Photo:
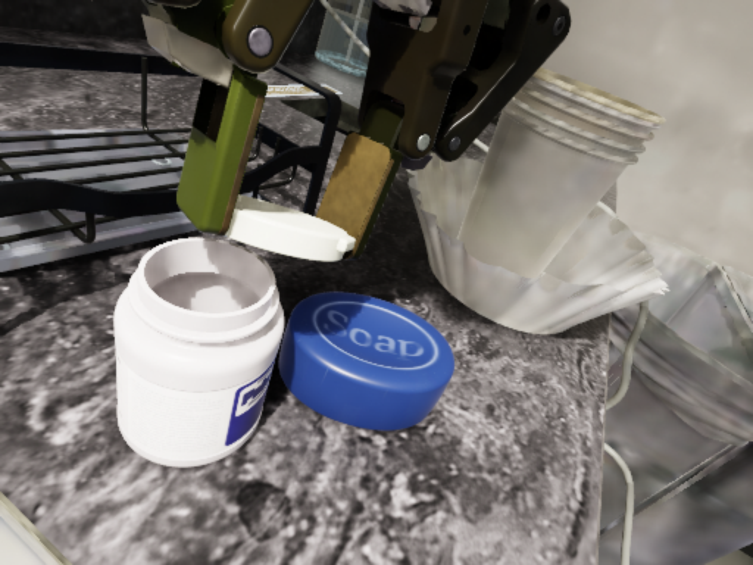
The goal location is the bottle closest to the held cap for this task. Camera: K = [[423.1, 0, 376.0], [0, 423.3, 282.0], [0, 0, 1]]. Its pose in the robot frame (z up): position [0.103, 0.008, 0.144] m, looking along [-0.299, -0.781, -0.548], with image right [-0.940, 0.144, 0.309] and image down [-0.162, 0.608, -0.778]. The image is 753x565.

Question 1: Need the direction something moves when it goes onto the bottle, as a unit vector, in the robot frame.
[0.00, 0.00, -1.00]
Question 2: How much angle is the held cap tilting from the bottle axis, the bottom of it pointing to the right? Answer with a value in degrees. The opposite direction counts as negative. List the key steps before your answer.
Bottom at (272, 237)
10 mm back along its center line: (281, 204)
If it were straight, that would be at (278, 207)
The difference has a component of 2.9 px to the right
At about 3.54 px/mm, that's 2.9 / 3.54 = 0.8 mm
Its tail end leans asin(0.8 / 10) = 5° that way, so its bottom points to the left
Answer: -5
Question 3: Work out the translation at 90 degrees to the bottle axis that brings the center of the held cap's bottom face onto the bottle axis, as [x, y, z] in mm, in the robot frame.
[15.4, 7.6, 0.0]
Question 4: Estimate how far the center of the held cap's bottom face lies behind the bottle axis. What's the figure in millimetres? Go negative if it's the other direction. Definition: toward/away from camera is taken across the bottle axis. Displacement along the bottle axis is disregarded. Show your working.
Bottom at (272, 237), bottle at (211, 273)
Gap along the axis ≈ 11.3 mm
Pushed straight on, it lands at (266, 267)
Its miss has a component of 14.7 px away from the viewer
Scale that way ≈ 1.97 px/mm
Offset = 14.7 / 1.97 = 7.5 mm
Answer: +7.5
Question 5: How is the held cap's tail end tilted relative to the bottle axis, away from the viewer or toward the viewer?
away
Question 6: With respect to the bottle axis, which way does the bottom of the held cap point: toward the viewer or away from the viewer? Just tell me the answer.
toward
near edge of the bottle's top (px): (199, 316)
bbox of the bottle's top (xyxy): [137, 237, 275, 317]
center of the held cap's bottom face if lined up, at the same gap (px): (214, 240)
